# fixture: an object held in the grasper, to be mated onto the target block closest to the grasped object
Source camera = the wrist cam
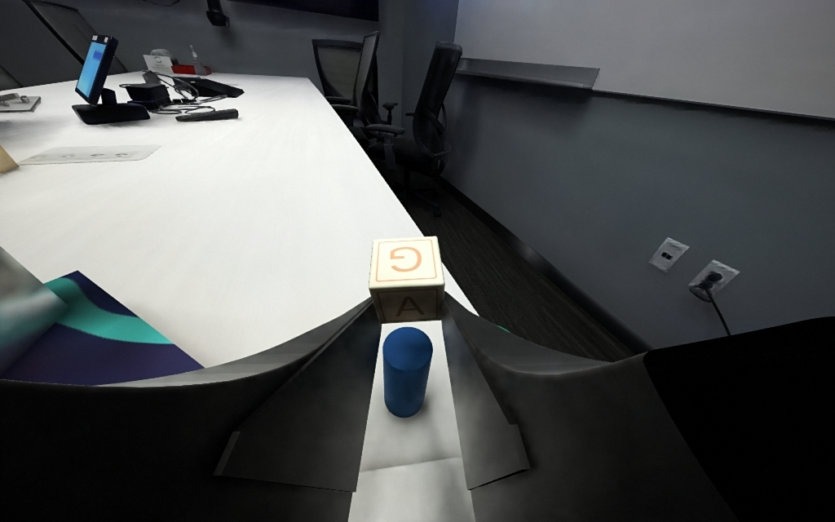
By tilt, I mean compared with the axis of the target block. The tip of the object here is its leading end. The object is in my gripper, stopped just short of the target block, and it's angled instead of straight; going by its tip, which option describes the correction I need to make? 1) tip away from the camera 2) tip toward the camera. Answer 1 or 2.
2

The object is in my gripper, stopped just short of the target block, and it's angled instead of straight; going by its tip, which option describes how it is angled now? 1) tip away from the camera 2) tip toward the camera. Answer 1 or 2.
1

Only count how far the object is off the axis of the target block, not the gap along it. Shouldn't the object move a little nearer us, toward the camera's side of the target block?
Yes

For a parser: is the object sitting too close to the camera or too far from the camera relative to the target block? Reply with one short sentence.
It is too far from the camera.

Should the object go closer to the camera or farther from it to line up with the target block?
Closer

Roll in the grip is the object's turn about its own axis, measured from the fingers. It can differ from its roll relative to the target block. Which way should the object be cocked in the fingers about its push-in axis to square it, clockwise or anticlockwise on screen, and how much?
clockwise, 2°

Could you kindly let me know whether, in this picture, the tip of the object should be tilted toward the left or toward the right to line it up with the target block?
The tip should be tilted toward the left.

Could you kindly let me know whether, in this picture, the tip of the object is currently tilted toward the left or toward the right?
The tip is tilted toward the right.

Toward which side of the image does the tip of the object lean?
Right
